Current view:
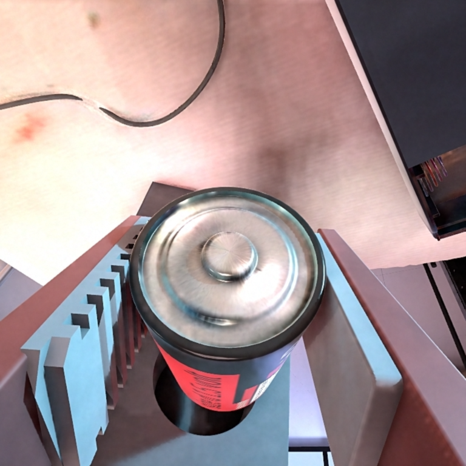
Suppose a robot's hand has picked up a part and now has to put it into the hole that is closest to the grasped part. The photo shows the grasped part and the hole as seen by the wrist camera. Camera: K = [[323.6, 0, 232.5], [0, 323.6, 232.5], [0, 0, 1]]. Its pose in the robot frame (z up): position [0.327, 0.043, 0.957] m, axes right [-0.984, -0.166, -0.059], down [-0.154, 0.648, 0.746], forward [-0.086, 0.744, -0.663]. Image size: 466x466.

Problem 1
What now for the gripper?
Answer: Tilt the part's tail end 5° to the right and 8° further from the camera, pivoting on its leading end. Shift the part 2.7 mm to the left and 6.0 mm nearer to the camera. Then push it straight in.

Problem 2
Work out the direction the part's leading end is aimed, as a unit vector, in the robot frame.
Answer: [-0.13, 0.99, -0.12]

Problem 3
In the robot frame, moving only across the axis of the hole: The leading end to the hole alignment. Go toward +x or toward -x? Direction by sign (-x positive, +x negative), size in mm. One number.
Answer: -4.1

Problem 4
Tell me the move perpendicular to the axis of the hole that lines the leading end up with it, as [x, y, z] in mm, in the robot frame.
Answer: [4.1, 0.0, 5.1]

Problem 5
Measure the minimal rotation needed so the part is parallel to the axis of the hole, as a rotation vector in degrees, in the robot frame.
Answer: [7, 0, -7]

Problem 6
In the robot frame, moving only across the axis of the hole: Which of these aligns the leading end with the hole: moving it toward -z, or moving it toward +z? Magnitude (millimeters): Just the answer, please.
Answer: +z, 5.1 mm

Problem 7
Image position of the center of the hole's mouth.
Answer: (207, 373)

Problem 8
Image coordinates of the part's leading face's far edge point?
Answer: (240, 306)

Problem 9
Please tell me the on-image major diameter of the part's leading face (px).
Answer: 108 px

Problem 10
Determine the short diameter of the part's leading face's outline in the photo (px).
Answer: 103 px

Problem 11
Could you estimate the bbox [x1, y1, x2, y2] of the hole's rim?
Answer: [152, 323, 259, 435]

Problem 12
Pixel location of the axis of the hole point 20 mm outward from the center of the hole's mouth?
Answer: (215, 348)

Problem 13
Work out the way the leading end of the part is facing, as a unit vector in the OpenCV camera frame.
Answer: [-0.03, 0.57, 0.82]

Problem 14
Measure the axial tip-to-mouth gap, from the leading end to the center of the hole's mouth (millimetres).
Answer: 4.5 mm

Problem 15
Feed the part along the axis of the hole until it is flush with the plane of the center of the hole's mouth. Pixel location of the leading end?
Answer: (222, 358)

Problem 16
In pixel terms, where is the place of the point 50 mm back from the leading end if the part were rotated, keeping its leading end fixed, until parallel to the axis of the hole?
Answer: (262, 255)
